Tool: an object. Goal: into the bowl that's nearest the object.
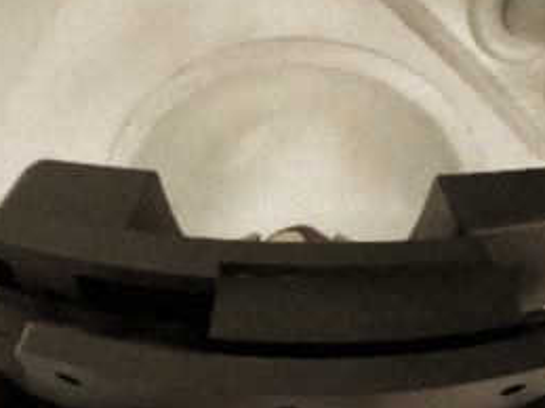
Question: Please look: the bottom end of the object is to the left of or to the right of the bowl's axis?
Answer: right

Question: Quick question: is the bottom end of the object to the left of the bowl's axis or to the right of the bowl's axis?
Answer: right

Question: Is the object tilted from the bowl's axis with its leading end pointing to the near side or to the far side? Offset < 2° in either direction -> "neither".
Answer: far side

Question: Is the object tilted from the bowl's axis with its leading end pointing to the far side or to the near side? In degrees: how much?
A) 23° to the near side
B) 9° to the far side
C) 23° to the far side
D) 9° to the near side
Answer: B

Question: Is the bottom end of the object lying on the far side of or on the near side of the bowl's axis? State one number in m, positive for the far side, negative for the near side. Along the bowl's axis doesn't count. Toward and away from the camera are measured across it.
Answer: 0.0068

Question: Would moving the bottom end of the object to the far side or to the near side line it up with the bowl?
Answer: near side

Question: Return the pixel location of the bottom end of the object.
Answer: (300, 259)

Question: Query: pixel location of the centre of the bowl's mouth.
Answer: (295, 239)

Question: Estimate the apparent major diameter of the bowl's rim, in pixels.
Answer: 344 px

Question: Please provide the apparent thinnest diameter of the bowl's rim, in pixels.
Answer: 281 px

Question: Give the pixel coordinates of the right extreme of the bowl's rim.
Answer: (466, 226)

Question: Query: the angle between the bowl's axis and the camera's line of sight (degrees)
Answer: 36°

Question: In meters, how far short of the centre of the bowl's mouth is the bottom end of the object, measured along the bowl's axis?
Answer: 0.0048 m

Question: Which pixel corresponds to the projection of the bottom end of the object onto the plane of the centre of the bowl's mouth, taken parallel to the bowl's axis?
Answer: (300, 252)

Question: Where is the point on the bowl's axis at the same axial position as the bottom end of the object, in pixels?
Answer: (295, 246)
